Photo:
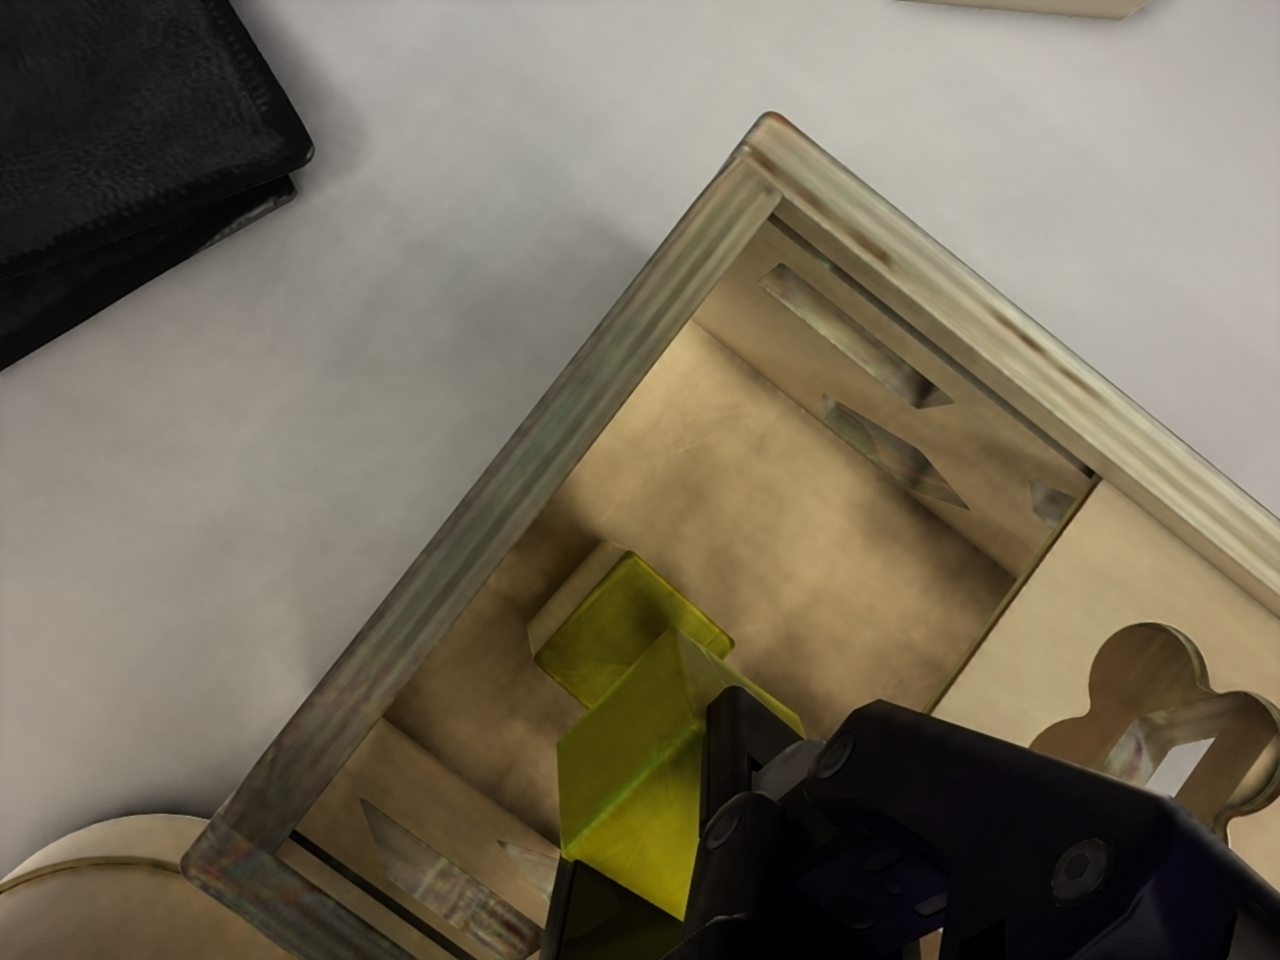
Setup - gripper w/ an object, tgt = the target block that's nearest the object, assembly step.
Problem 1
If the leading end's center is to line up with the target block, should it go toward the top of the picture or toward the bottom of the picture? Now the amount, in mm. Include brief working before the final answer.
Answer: Leading end at (677, 729), target block at (636, 652)
Gap along the axis ≈ 39.4 mm
Pushed straight on, it lands at (651, 691)
Its miss has a component of 39.2 px toward the bottom of the picture
Scale that way ≈ 5.12 px/mm
Offset = 39.2 / 5.12 = 7.7 mm
Answer: Up, 7.7 mm
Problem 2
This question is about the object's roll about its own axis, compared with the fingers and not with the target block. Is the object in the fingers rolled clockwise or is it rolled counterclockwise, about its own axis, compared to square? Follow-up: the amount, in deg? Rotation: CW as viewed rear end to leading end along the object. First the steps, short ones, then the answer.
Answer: Across its leading end, its midline runs from (619, 786) to (737, 670)
Square in the fingers, that would run from (619, 785) to (738, 670)
So it's rolled about 1° counterclockwise
Answer: Counterclockwise, 1°
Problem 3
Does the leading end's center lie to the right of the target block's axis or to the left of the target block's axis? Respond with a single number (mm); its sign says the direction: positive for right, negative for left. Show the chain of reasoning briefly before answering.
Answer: Leading end at (677, 729), target block at (636, 652)
Gap along the axis ≈ 39.4 mm
Pushed straight on, it lands at (651, 691)
Its miss has a component of 15.3 px right
Scale that way ≈ 5.09 px/mm
Offset = 15.3 / 5.09 = 3.0 mm
Answer: +3.0
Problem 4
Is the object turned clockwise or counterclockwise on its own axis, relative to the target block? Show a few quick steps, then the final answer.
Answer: Across its leading end, its midline runs from (619, 786) to (737, 670)
Matched to the target block, that would run from (617, 784) to (740, 672)
So it's rolled about 3° counterclockwise
Answer: Counterclockwise
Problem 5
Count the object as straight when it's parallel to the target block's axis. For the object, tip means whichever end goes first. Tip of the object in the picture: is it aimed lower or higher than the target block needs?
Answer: higher
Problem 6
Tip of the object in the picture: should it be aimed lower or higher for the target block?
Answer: lower
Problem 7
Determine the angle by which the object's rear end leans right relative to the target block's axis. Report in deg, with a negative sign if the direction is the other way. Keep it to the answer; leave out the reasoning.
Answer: 0
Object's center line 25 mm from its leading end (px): (696, 828)
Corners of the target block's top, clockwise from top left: (630, 547), (739, 644), (641, 757), (530, 661)
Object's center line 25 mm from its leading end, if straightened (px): (700, 760)
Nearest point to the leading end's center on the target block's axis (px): (659, 683)
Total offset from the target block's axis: 8.2 mm
